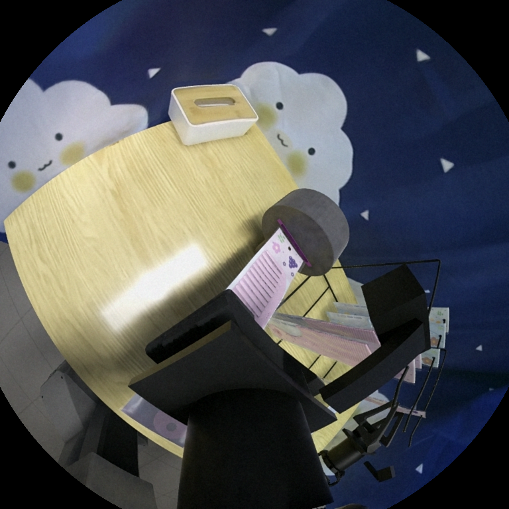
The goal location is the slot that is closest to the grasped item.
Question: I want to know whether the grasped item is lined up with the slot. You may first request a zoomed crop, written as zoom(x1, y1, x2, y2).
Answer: zoom(190, 210, 320, 340)
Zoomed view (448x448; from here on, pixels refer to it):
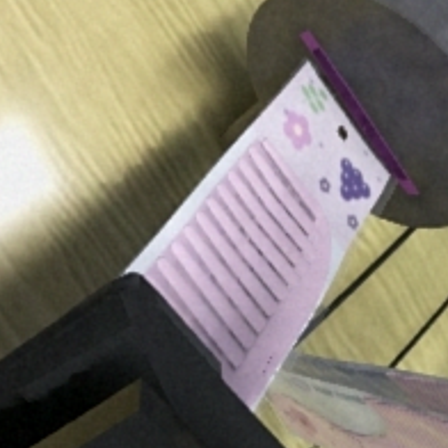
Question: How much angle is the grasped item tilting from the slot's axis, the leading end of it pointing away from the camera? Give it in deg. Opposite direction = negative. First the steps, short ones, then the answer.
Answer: If it were straight, the grasped item would be seen about 54° from end-on
It's seen about 37° from end-on
Its back end leans 54 - 37 = 17° closer to the camera, so its leading end points farther from the camera
Final answer: 17
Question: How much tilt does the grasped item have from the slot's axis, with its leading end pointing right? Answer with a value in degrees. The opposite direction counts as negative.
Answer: -7
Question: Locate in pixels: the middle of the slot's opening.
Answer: (360, 116)
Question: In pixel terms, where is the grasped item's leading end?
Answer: (353, 118)
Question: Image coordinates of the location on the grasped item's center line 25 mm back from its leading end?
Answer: (331, 153)
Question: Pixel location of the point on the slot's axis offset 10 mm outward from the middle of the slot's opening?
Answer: (346, 131)
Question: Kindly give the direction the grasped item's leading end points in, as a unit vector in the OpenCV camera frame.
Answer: [0.46, -0.55, 0.70]
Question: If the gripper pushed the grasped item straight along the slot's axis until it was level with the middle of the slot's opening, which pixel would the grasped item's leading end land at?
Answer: (357, 113)
